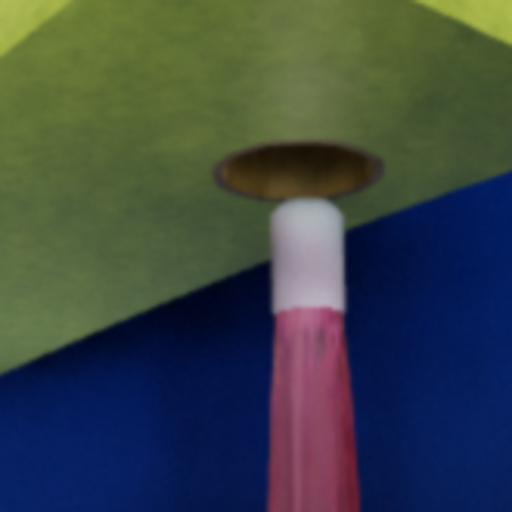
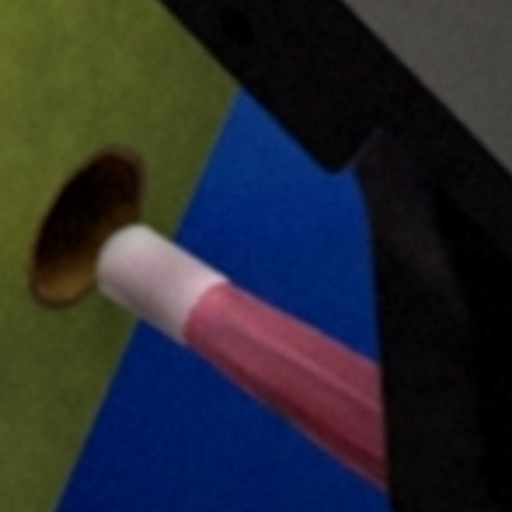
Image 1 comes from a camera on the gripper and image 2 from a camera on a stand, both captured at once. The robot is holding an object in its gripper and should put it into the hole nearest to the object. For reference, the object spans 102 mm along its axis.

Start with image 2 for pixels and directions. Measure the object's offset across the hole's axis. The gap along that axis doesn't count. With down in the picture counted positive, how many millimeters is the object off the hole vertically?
0.6 mm
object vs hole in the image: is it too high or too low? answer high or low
low
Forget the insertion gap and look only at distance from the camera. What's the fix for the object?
Move it toward the camera.
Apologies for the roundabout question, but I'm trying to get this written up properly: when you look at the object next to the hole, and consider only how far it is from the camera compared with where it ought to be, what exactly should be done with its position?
Move it closer to the camera
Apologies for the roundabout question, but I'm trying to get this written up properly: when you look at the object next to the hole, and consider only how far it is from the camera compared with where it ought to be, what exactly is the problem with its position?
It's too far from the camera
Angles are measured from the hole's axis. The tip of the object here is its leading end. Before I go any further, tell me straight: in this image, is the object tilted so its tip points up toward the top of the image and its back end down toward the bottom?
Yes
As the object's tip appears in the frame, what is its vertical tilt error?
Tip tilted up
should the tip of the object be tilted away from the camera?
yes
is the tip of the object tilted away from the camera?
no
